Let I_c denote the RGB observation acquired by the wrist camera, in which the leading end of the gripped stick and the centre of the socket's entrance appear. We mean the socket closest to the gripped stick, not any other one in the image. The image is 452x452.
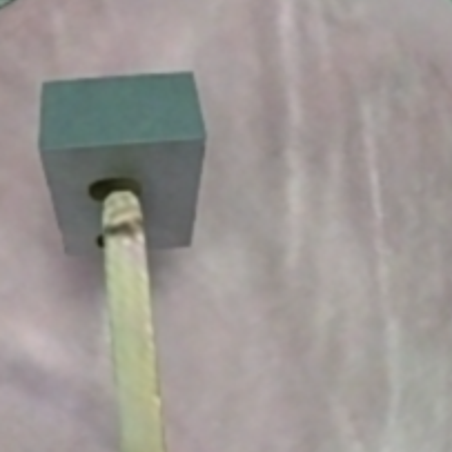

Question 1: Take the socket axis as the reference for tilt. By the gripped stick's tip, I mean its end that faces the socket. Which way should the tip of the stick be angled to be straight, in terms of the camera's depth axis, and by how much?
Away from the camera, 11°

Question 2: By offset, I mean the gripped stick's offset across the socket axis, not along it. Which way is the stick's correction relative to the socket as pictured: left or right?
Left

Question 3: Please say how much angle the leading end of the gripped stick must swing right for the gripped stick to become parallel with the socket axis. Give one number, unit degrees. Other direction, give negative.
0

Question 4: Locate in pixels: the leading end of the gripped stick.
[120, 194]

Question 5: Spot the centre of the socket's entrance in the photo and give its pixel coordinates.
[114, 189]

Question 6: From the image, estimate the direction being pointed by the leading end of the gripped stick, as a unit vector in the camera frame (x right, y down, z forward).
[-0.10, -0.92, 0.38]

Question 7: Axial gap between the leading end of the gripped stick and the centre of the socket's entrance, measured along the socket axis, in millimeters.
3 mm
